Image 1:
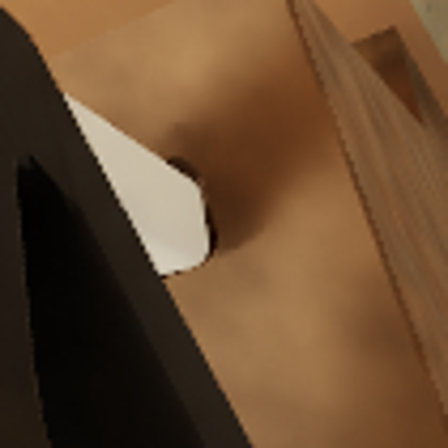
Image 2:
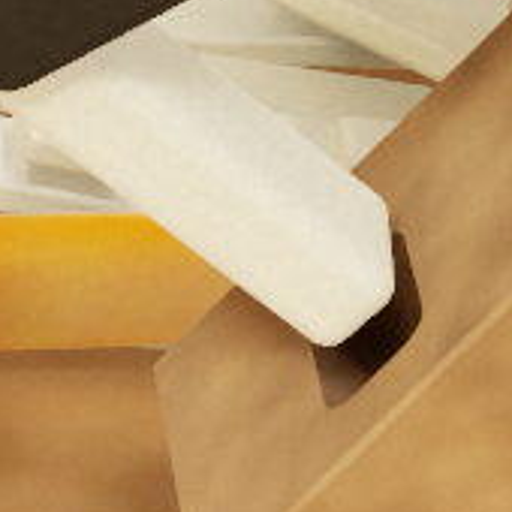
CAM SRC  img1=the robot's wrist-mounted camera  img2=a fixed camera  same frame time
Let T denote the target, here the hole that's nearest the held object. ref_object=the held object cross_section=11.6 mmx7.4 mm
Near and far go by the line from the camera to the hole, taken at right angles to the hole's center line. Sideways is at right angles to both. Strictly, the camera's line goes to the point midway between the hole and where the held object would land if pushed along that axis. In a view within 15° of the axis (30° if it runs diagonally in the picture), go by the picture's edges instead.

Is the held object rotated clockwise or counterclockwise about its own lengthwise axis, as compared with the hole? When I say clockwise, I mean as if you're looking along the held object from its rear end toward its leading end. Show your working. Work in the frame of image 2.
Across its leading end, its midline runs from (325, 314) to (402, 248)
Matched to the hole, that would run from (326, 317) to (401, 245)
So it's rolled about 6° clockwise
Answer: clockwise
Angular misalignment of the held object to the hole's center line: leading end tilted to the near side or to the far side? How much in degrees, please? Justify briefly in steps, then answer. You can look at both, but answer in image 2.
Leading end at (363, 281)
20 mm back along its center line: (147, 115)
If it were straight, that would be at (144, 116)
The difference has a component of 1.2 px to the near side
At about 5.94 px/mm, that's 1.2 / 5.94 = 0.2 mm
Its rear end leans asin(0.2 / 20) = 1° that way, so its leading end points to the far side
Answer: far side, 1°
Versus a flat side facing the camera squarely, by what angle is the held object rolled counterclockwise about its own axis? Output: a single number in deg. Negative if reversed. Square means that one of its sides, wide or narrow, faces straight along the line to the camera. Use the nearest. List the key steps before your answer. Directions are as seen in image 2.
Across its leading end, its midline runs from (325, 314) to (402, 248)
Square to the camera, that would run from (330, 325) to (397, 238)
So it's rolled about 25° clockwise
Answer: -25
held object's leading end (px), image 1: (143, 238)
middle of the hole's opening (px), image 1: (130, 230)
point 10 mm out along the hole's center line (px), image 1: (72, 195)
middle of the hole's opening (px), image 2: (364, 319)
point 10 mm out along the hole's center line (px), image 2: (255, 238)
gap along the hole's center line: 1.4 mm
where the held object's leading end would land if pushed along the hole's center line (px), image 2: (378, 292)
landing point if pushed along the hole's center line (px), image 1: (151, 243)
